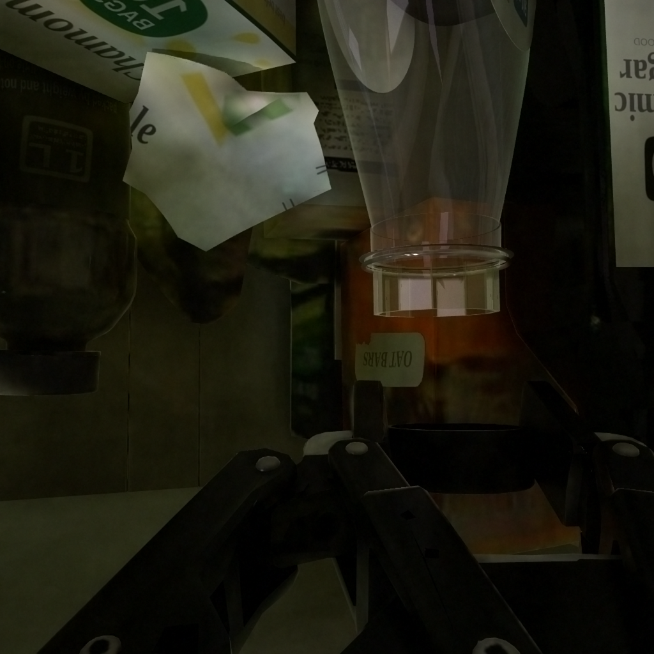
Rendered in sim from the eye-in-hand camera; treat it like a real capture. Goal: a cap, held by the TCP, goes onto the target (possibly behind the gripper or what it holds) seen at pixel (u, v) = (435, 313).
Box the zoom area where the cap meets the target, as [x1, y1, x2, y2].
[320, 290, 600, 570]
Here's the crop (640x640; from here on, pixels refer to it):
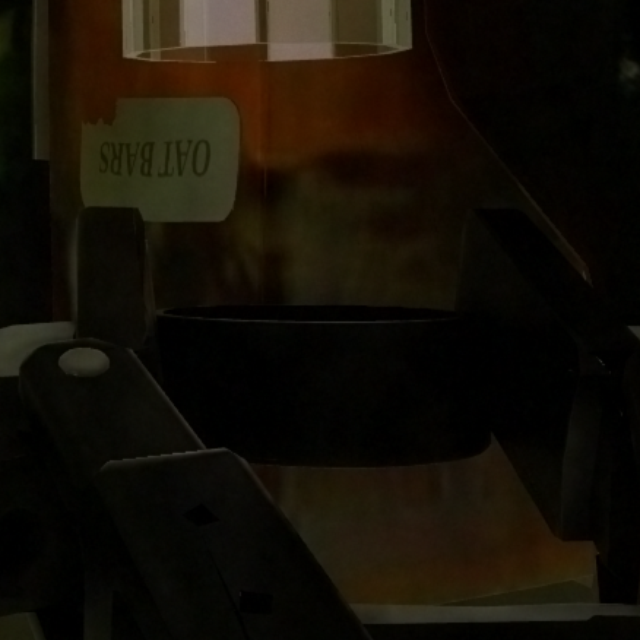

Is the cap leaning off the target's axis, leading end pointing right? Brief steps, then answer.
Leading end at (309, 309)
10 mm back along its center line: (312, 395)
If it were straight, that would be at (310, 394)
The difference has a component of 2.3 px right
At about 8.67 px/mm, that's 2.3 / 8.67 = 0.3 mm
Its tail end leans asin(0.3 / 10) = 2° that way, so its leading end points left
Final answer: No

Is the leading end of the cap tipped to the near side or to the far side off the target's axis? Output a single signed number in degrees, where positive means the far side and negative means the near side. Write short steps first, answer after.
Leading end at (309, 309)
10 mm back along its center line: (312, 395)
If it were straight, that would be at (310, 394)
The difference has a component of 0.8 px to the near side
At about 1.54 px/mm, that's 0.8 / 1.54 = 0.5 mm
Its tail end leans asin(0.5 / 10) = 3° that way, so its leading end points to the far side
Final answer: 3
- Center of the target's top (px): (263, 54)
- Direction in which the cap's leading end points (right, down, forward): [-0.02, -0.99, 0.11]
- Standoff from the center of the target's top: 30.2 mm
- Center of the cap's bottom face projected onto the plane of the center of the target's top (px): (306, 56)
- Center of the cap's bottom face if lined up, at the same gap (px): (266, 312)
